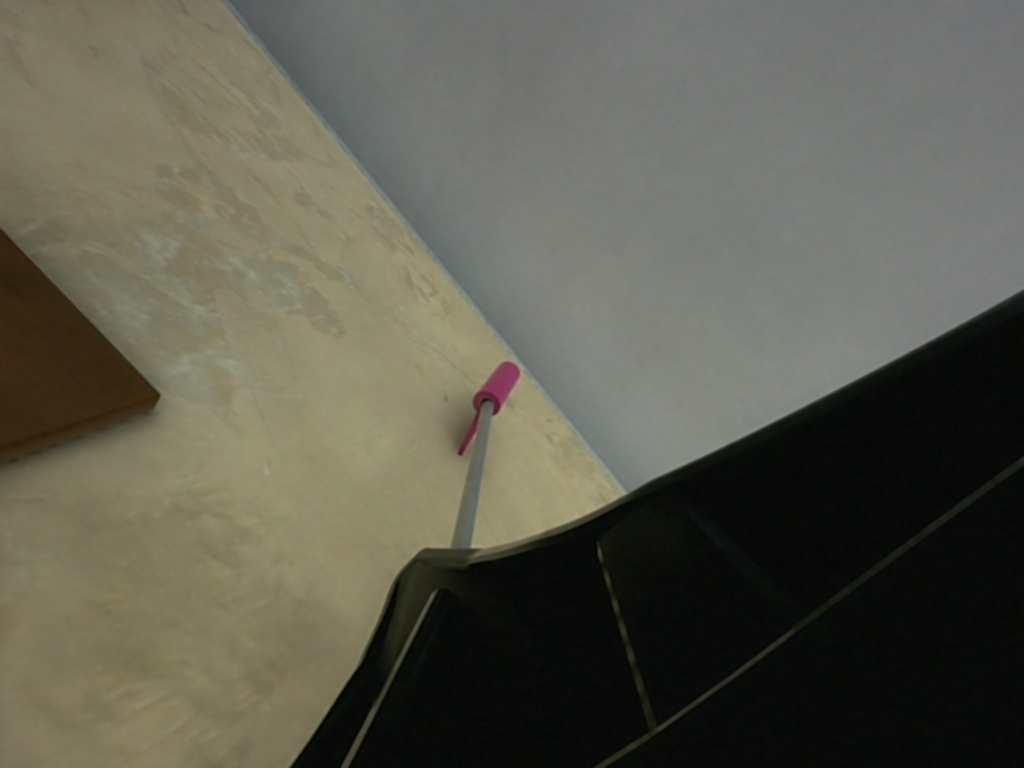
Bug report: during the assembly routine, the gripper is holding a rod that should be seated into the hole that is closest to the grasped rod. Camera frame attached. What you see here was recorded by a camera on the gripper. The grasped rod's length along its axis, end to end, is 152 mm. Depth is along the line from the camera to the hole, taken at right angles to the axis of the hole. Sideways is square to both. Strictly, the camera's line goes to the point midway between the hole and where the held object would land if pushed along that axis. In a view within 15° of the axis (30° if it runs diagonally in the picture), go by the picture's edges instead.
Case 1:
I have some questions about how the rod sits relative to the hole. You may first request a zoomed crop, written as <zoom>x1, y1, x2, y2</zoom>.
<zoom>430, 360, 530, 460</zoom>
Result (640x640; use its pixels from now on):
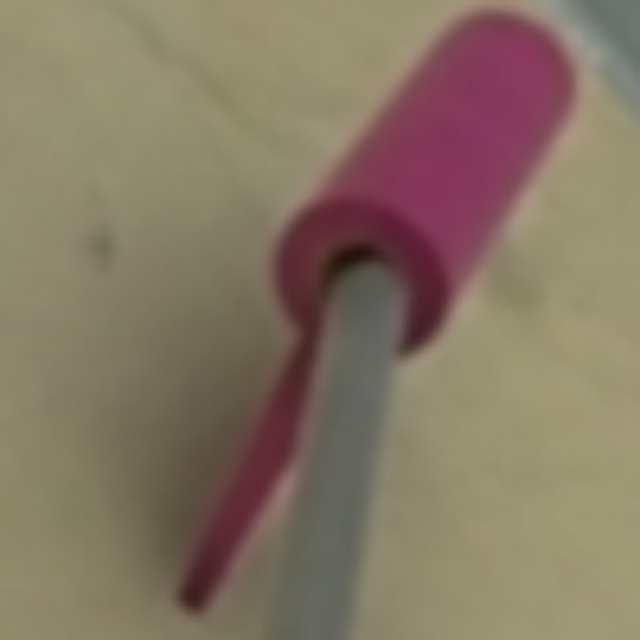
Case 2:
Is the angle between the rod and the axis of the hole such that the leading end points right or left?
Left
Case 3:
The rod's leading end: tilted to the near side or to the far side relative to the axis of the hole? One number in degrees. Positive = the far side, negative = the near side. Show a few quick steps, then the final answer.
Leading end at [375, 268]
50 mm back along its center line: [318, 561]
If it were straight, that would be at [169, 565]
The difference has a component of 76.6 px to the near side
At about 11.04 px/mm, that's 76.6 / 11.04 = 6.9 mm
Its tail end leans asin(6.9 / 50) = 8° that way, so its leading end points to the far side
Answer: 8
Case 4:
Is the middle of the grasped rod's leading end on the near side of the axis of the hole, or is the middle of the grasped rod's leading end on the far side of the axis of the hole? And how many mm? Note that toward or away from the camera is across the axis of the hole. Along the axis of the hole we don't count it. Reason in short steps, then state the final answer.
Leading end at [375, 268], hole at [359, 283]
Gap along the axis ≈ 2.4 mm
Pushed straight in, it lands at [383, 257]
Its miss has a component of 34.3 px to the near side
Scale that way ≈ 9.28 px/mm
Offset = 34.3 / 9.28 = 3.7 mm
Answer: Near side, 3.7 mm
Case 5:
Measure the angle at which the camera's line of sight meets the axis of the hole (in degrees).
32°
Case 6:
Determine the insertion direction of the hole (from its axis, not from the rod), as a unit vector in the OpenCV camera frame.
[0.24, -0.39, 0.89]
